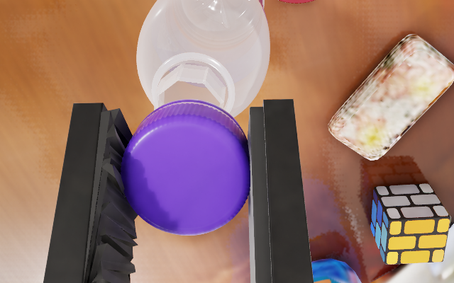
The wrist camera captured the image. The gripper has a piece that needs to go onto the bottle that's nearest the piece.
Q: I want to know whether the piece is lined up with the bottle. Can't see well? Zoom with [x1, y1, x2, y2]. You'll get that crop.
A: [90, 0, 330, 240]
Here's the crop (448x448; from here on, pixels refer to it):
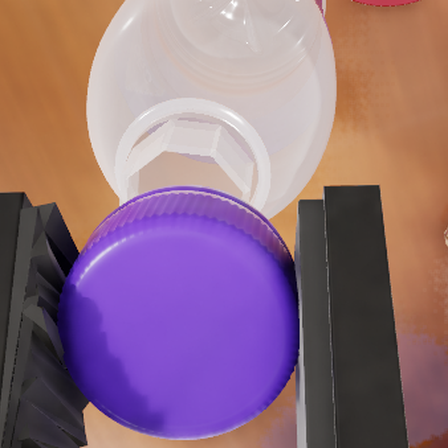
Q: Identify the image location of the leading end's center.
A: [188, 288]
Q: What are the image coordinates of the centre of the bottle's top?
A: [184, 206]
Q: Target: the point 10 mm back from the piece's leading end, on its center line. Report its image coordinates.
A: [183, 316]
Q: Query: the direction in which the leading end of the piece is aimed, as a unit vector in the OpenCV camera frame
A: [-0.01, -0.33, 0.95]
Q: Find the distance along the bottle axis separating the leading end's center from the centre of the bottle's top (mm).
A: 36.4
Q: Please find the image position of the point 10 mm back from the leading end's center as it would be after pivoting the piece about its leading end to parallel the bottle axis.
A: [180, 327]
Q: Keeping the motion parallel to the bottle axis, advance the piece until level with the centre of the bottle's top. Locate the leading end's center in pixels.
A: [210, 185]
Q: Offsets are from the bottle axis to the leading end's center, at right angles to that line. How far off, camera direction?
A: 5.3 mm too close to the camera.
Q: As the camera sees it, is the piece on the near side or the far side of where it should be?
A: the near side
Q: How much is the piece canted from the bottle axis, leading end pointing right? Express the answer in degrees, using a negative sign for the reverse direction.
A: 0
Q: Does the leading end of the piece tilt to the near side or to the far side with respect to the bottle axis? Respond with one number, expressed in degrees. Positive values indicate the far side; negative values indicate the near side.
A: 10
